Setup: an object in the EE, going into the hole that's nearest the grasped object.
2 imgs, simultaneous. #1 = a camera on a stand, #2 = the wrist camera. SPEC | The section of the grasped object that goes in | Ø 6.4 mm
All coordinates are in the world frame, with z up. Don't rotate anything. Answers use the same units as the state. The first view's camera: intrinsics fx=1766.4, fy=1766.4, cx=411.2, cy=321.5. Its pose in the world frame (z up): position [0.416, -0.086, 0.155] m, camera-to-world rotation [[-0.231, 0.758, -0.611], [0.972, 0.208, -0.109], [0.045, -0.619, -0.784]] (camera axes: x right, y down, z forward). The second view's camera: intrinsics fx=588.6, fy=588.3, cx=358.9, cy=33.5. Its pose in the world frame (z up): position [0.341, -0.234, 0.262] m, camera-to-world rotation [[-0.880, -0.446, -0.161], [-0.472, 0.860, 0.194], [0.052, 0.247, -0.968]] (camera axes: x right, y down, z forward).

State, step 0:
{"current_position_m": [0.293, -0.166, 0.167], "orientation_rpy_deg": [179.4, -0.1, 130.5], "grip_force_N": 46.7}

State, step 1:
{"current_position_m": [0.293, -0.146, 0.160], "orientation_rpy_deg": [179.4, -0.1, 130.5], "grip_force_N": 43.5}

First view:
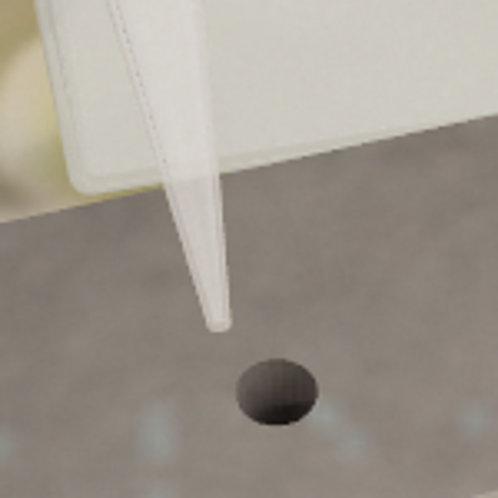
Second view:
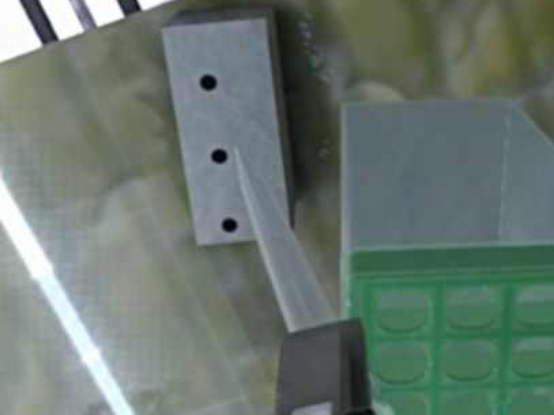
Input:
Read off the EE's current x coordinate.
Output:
0.293
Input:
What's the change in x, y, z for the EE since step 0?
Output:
[0.000, 0.020, -0.007]
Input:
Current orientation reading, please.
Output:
[179.4, -0.1, 130.5]
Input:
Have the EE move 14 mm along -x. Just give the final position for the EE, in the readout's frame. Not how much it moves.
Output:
[0.279, -0.146, 0.160]
